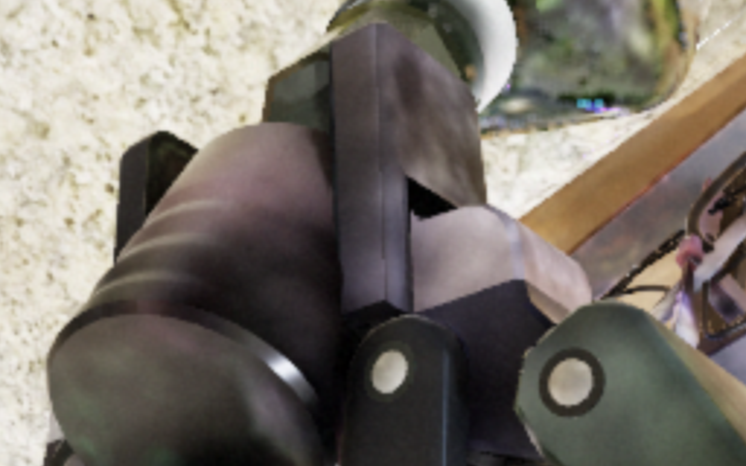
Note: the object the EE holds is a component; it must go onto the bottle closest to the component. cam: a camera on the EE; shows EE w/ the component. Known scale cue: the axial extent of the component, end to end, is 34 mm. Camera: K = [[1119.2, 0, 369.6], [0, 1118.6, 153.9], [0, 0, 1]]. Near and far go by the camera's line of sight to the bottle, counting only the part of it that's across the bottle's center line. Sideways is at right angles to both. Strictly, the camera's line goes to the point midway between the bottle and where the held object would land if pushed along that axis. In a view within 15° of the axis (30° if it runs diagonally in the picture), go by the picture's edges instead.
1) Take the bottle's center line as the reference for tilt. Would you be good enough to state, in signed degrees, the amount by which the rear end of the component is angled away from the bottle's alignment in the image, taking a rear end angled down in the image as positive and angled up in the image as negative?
+9°
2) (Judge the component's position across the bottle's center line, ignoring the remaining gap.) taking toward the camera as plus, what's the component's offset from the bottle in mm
+6.4 mm
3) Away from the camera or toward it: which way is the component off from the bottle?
toward
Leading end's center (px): [296, 231]
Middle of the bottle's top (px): [333, 130]
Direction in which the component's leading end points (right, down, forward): [0.27, -0.51, 0.82]
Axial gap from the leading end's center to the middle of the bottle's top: 0.0338 m
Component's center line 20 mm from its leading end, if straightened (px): [220, 311]
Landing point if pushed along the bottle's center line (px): [388, 133]
